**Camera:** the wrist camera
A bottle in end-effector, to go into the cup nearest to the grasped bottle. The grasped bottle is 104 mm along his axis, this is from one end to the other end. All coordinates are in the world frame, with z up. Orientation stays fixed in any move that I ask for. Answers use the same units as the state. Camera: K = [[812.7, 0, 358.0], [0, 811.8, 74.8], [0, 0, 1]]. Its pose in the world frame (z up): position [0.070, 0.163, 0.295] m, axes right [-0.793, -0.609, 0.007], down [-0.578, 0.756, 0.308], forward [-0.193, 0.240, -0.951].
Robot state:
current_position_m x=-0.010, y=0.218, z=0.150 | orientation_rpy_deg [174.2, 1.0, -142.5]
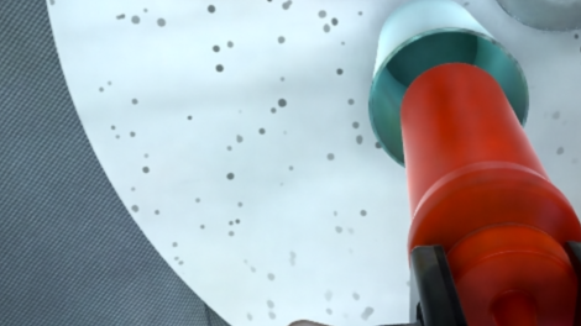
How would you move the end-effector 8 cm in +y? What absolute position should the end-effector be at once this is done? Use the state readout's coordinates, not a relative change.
x=-0.010, y=0.298, z=0.150

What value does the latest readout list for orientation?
[174.2, 1.0, -142.5]
